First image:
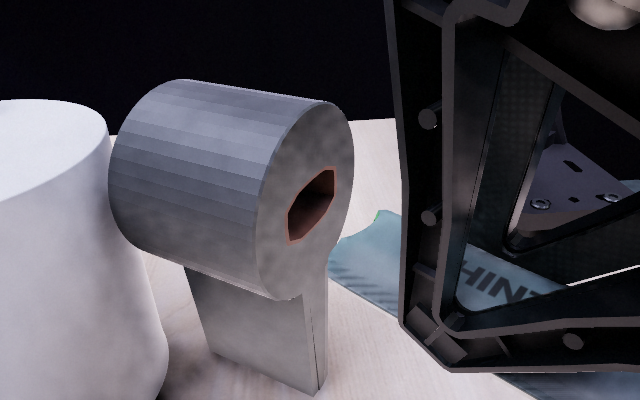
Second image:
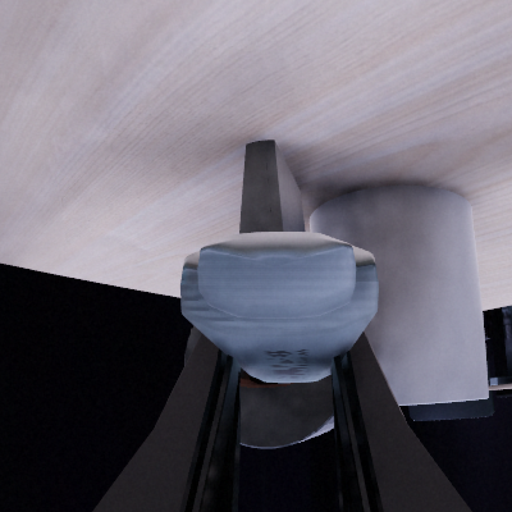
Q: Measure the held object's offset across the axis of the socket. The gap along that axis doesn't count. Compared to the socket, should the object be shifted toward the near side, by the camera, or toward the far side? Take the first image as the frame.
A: Toward the far side, 12 mm.

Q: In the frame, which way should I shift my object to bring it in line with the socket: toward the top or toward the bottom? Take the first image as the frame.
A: top

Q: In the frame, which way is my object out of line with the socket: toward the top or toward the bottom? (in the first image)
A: bottom

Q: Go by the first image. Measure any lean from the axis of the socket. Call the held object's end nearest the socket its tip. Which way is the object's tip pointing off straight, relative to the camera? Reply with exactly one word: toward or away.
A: away

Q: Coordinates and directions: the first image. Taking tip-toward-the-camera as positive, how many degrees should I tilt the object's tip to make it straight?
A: 8 degrees

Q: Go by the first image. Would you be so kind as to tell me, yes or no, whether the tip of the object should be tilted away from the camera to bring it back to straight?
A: No

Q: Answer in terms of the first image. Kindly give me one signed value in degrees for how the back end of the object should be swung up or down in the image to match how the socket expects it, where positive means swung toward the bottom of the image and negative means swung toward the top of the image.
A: -9°
